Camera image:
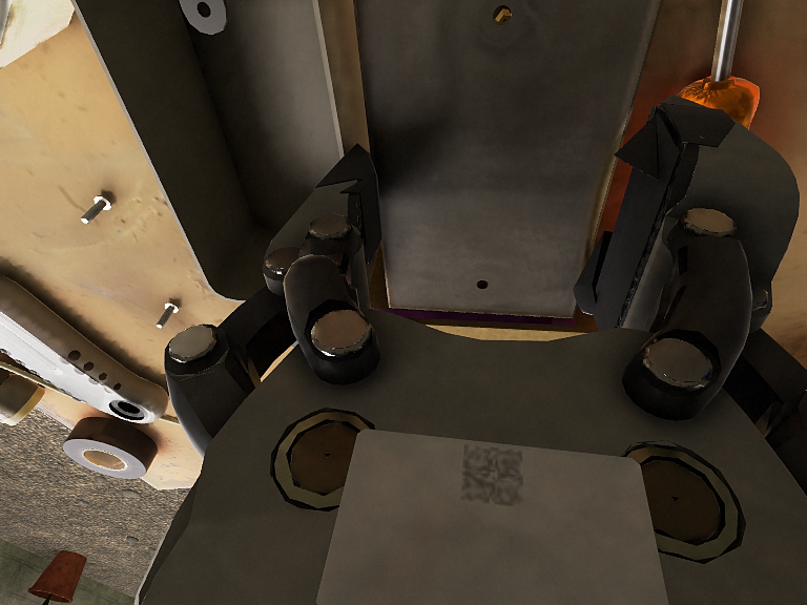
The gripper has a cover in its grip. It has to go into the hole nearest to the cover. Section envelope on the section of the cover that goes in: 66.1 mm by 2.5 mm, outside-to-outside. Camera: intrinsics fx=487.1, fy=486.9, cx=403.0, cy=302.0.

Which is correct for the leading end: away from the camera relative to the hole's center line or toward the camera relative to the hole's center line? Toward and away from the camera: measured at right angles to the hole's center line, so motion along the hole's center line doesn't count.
away
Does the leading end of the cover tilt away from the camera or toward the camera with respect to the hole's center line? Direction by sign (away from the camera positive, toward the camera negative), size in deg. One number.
1
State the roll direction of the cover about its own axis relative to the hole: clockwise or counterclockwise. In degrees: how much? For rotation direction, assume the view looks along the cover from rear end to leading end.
0°
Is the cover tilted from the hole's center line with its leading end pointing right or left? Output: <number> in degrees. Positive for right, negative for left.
-1
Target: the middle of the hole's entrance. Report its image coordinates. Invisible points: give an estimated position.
(457, 316)
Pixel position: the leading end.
(479, 312)
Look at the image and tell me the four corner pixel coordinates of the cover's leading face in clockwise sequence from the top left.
(389, 304), (572, 315), (573, 320), (388, 308)
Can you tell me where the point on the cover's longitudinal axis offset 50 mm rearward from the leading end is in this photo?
(489, 192)
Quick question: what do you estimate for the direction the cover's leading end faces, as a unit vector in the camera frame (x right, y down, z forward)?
[0.05, 0.70, 0.71]
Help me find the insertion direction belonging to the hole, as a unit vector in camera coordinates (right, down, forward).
[0.06, 0.71, 0.70]
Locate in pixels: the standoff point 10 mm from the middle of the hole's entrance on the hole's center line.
(457, 296)
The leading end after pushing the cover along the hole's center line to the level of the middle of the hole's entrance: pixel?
(478, 314)
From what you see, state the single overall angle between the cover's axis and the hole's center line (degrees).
1°
